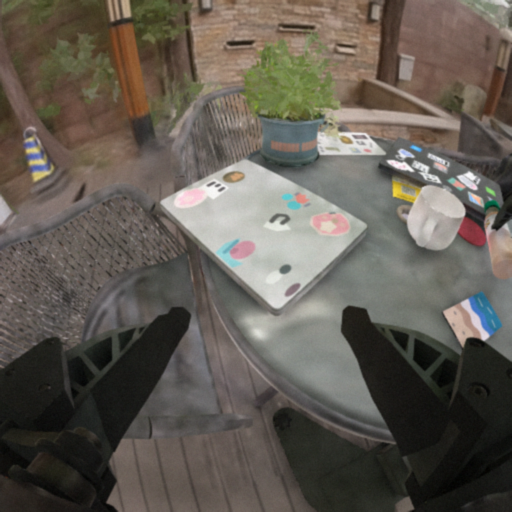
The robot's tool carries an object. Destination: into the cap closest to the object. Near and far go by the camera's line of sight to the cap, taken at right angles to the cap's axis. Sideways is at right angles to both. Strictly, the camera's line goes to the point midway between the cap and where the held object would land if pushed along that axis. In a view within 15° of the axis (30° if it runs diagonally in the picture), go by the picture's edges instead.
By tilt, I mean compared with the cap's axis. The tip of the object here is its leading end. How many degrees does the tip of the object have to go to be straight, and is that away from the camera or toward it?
8°, toward the camera
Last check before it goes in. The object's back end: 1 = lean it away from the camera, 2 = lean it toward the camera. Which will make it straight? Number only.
1
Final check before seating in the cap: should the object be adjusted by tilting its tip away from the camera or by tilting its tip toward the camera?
It should be adjusted by tilting its tip 8° toward the camera.
